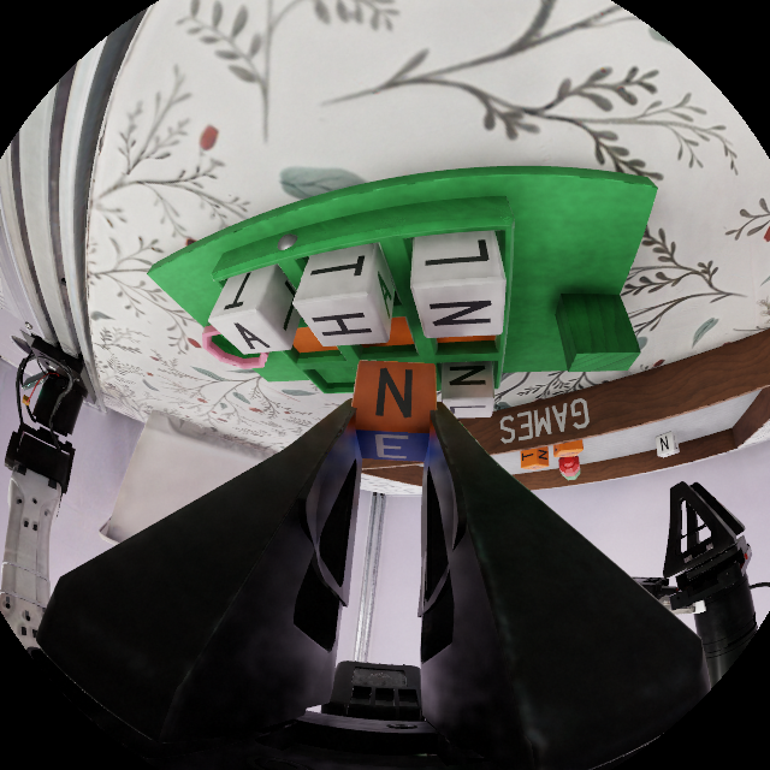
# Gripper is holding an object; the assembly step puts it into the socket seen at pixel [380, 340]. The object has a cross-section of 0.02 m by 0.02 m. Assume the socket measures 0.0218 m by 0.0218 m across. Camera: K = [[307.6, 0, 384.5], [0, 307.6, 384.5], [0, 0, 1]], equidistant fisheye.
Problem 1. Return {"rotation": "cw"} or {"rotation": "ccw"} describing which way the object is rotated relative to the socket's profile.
{"rotation": "cw"}
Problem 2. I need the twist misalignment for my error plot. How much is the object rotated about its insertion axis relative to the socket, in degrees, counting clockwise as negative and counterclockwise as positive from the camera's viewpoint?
-13.3°
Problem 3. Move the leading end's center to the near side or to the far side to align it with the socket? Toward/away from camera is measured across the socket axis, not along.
Far side
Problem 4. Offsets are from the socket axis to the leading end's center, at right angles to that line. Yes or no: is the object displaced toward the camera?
Yes
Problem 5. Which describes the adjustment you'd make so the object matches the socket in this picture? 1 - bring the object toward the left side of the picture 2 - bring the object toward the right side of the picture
1
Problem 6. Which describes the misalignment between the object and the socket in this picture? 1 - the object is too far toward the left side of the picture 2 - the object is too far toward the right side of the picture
2
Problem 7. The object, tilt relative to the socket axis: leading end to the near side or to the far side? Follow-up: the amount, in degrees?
Far side, 9.5°
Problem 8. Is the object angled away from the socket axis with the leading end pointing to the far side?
Yes
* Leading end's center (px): (396, 381)
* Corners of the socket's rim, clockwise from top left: (336, 324), (406, 317), (419, 356), (360, 359)
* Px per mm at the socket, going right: 2.9
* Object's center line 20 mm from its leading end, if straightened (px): (390, 451)
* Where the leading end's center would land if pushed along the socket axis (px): (402, 321)
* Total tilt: 9.5°
